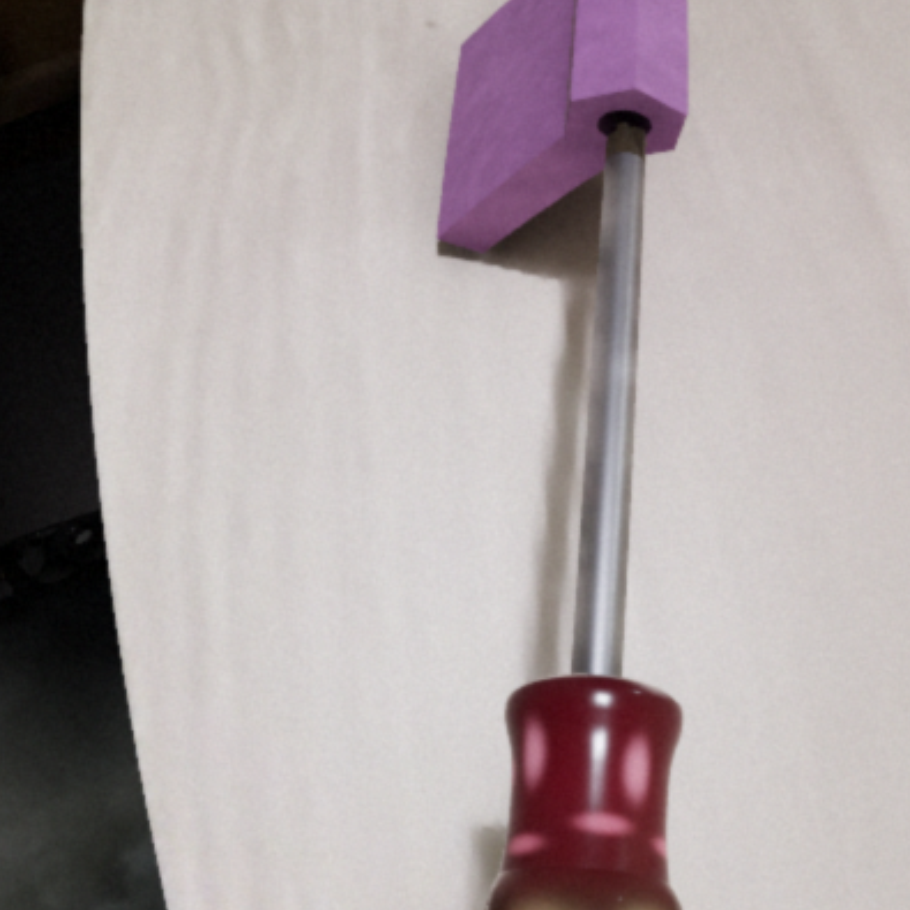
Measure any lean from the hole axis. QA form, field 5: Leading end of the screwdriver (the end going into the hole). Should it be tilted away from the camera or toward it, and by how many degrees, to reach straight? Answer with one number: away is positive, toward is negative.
-10°
